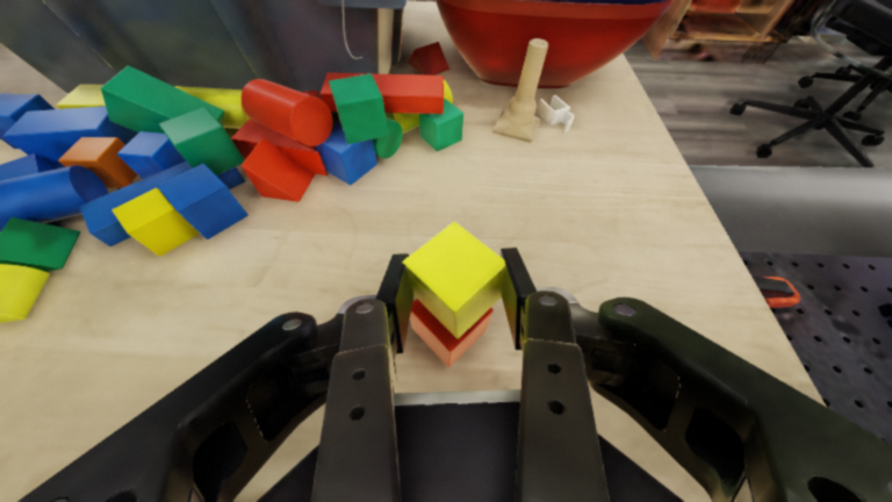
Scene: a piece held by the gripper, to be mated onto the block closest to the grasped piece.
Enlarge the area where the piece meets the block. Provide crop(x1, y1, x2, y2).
crop(350, 220, 530, 400)
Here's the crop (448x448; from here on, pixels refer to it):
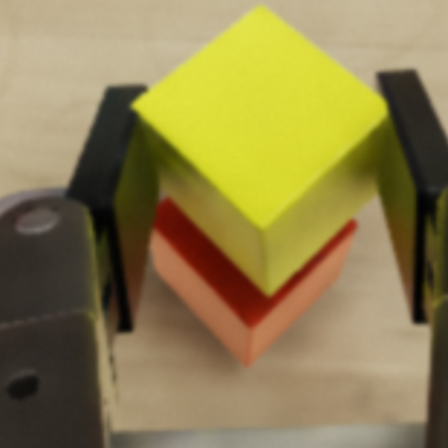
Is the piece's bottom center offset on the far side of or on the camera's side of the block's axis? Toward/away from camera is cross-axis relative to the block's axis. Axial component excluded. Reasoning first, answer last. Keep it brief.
Bottom at (267, 189), block at (251, 219)
Gap along the axis ≈ 8.1 mm
Pushed straight on, it lands at (265, 207)
Its miss has a component of 13.3 px away from the camera
Scale that way ≈ 4.81 px/mm
Offset = 13.3 / 4.81 = 2.8 mm
Answer: Far side
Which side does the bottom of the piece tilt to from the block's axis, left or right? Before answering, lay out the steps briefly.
Bottom at (267, 189)
20 mm back along its center line: (263, 135)
If it were straight, that would be at (273, 135)
The difference has a component of 10.7 px left
At about 6.12 px/mm, that's 10.7 / 6.12 = 1.7 mm
Its upper end leans asin(1.7 / 20) = 5° that way, so its bottom points right
Answer: Right
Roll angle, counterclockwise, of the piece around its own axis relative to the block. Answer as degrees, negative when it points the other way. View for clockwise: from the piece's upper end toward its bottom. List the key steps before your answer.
Across its bottom, its midline runs from (210, 240) to (321, 141)
Matched to the block, that would run from (211, 241) to (320, 140)
So it's rolled about 1° clockwise
Answer: -1
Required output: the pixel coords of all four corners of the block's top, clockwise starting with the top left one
(141, 214), (251, 124), (361, 223), (251, 330)
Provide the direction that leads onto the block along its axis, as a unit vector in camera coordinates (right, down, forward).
[-0.02, 0.56, 0.83]
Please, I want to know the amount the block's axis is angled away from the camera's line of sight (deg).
24°
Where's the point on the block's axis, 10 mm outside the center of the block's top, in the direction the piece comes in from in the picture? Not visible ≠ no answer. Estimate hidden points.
(253, 196)
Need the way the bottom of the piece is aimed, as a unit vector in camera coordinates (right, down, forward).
[0.07, 0.56, 0.83]
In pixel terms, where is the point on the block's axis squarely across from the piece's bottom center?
(253, 201)
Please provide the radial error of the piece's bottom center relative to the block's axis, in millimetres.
3.7 mm
